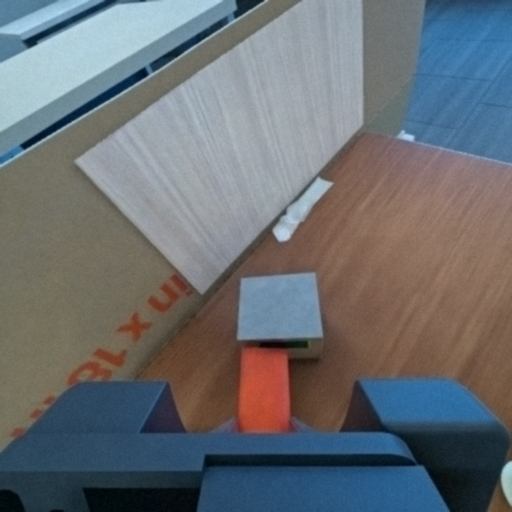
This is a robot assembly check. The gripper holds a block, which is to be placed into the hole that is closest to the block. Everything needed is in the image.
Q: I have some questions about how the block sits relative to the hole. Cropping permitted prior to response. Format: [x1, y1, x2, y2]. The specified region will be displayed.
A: [170, 310, 340, 480]
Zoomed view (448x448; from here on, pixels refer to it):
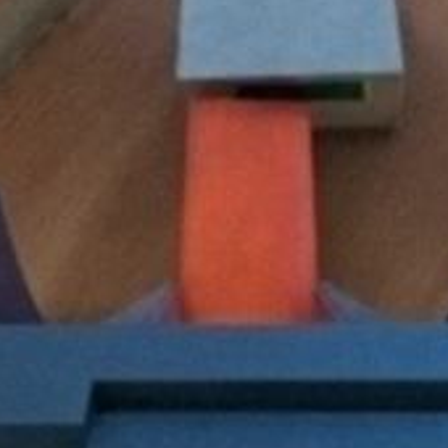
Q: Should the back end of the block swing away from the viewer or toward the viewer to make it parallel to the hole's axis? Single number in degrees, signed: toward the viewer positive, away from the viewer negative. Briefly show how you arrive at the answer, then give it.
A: If it were straight, the block would be seen about 78° from end-on
It's seen about 77° from end-on
Its back end leans 78 - 77 = 1° toward the viewer, so its leading end points away from the viewer
Final answer: -1
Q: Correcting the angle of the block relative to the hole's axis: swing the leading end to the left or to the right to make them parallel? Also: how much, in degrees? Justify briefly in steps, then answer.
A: Leading end at (248, 105)
30 mm back along its center line: (247, 249)
If it were straight, that would be at (247, 249)
The difference has a component of 0.3 px to the left
At about 4.58 px/mm, that's 0.3 / 4.58 = 0.1 mm
Its back end leans asin(0.1 / 30) = 0° that way
Final answer: 0 degrees
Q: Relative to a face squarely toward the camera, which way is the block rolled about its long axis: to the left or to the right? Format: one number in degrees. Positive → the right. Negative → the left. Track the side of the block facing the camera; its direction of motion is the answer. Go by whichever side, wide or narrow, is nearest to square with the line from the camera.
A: 2
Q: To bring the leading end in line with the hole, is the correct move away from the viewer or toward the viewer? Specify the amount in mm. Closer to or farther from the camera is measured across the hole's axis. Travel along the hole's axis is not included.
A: Can't tell exactly from this view: somewhere between 6.0 mm toward and 5.0 mm away. A closer look or another angle would help.
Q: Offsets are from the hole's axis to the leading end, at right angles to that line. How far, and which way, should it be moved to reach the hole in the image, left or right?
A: 11.3 mm right
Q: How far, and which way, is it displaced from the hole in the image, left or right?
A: 11.3 mm left
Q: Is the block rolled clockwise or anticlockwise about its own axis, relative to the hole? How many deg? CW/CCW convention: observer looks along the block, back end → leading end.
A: 13 degrees clockwise
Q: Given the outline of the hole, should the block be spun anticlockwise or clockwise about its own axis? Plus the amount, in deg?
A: 13 degrees anticlockwise
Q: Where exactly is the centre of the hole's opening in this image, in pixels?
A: (294, 92)
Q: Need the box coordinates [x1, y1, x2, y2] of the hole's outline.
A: [220, 81, 365, 103]
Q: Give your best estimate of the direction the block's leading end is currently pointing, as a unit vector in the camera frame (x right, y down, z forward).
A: [0.02, -0.83, 0.55]
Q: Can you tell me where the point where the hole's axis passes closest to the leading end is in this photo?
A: (295, 104)
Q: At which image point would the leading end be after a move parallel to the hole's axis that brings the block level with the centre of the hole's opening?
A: (248, 94)
